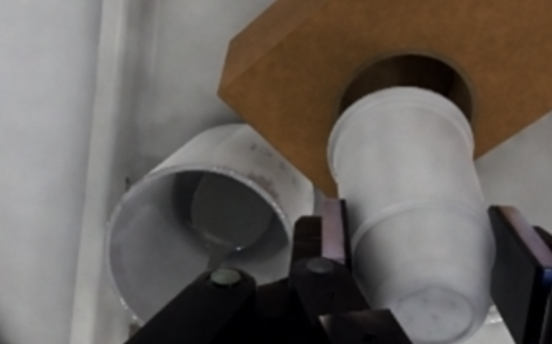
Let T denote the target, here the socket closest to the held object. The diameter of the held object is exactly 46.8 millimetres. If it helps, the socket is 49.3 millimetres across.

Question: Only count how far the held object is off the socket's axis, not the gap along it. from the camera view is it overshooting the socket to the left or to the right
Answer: to the left

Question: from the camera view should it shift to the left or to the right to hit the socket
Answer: to the right

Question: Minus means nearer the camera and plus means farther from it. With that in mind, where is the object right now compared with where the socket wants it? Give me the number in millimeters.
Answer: -5.3 mm

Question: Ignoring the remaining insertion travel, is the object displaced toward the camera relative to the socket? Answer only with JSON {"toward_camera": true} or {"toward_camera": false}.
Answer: {"toward_camera": true}
